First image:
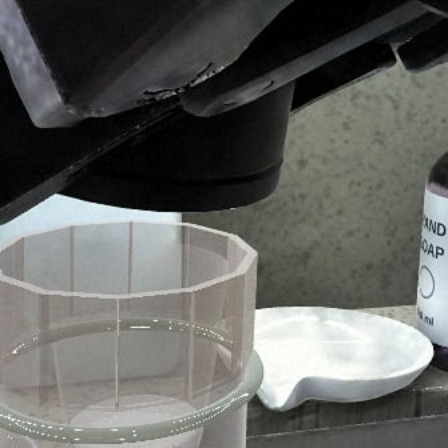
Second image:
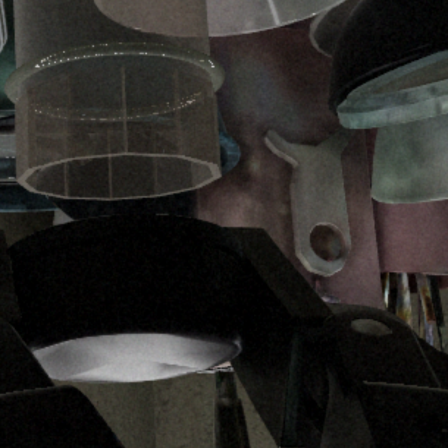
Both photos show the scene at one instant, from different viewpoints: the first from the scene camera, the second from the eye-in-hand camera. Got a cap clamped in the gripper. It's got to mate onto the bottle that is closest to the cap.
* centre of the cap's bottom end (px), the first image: (129, 152)
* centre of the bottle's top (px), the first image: (125, 253)
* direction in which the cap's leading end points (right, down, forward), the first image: [-0.25, 0.94, 0.24]
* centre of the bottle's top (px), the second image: (117, 178)
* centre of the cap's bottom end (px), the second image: (117, 258)
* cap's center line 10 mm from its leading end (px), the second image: (123, 314)
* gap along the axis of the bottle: 14.1 mm
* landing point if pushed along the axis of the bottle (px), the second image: (114, 179)
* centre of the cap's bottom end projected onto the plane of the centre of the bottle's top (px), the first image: (127, 252)
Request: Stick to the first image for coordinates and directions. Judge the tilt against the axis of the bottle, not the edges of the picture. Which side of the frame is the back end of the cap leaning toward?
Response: Right
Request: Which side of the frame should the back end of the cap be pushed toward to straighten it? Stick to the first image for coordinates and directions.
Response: Left
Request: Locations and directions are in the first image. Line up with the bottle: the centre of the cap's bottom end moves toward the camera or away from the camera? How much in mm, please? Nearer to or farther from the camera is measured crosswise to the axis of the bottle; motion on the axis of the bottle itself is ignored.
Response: 0.6 mm toward
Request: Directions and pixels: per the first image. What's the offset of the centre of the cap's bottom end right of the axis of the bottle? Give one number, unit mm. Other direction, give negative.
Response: 0.2
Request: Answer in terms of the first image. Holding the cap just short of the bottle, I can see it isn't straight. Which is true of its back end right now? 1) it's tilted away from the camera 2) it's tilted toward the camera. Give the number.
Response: 2
